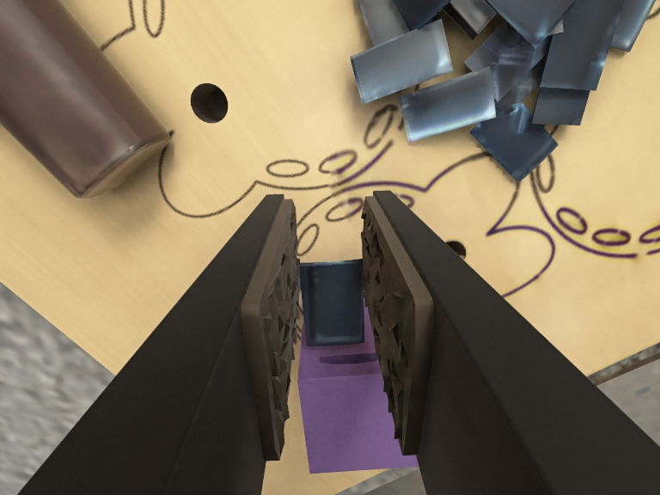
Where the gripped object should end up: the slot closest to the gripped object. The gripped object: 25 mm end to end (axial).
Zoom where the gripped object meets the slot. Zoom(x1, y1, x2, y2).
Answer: zoom(270, 230, 420, 380)
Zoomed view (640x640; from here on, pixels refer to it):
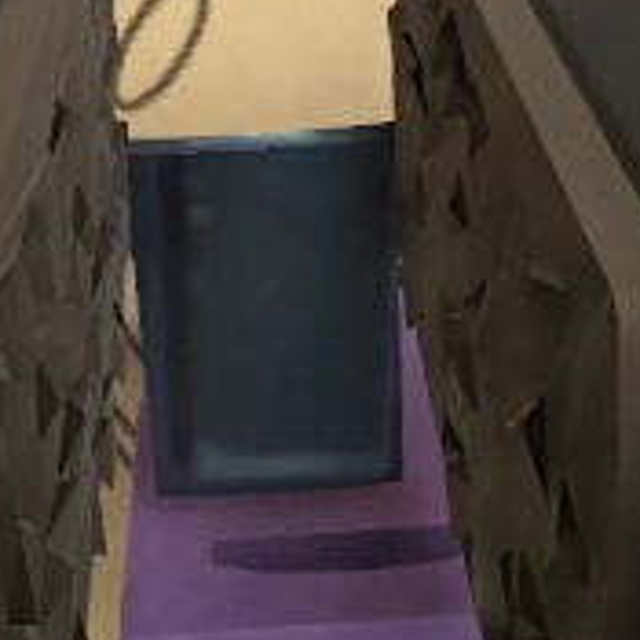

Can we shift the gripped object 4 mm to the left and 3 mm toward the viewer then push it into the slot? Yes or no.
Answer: No. That move goes the wrong way. Shift the gripped object 4 mm to the right and 3 mm toward the viewer. Then guide it straight in.

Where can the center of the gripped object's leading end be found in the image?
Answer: x=280, y=487

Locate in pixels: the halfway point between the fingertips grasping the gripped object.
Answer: x=256, y=68

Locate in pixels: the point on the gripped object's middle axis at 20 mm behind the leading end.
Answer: x=262, y=207

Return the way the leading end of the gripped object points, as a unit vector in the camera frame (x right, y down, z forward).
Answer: [0.06, 0.92, 0.40]

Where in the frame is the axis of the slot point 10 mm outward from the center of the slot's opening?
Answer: x=348, y=416

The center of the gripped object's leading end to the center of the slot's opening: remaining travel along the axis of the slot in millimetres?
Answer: 2 mm

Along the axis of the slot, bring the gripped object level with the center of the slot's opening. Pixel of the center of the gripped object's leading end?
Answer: x=282, y=517

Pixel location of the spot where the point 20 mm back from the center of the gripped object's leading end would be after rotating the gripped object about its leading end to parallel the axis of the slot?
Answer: x=260, y=206
